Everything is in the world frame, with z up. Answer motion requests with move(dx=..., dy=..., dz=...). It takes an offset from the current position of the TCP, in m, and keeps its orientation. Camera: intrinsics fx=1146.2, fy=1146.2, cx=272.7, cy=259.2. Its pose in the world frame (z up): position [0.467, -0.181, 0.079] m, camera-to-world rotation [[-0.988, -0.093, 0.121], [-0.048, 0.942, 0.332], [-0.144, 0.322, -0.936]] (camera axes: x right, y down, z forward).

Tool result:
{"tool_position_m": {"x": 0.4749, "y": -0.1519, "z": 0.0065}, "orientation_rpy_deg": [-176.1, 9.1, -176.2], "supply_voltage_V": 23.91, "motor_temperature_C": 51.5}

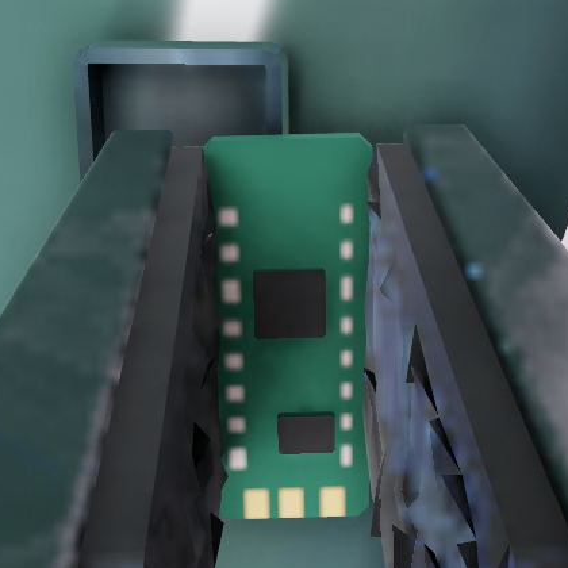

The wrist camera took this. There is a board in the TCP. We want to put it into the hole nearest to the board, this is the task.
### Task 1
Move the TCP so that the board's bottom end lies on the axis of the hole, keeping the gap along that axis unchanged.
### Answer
move(dx=0.0090, dy=-0.0015, dz=0.0000)

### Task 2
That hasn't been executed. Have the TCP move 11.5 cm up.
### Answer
move(dx=0.0000, dy=0.0000, dz=0.1150)
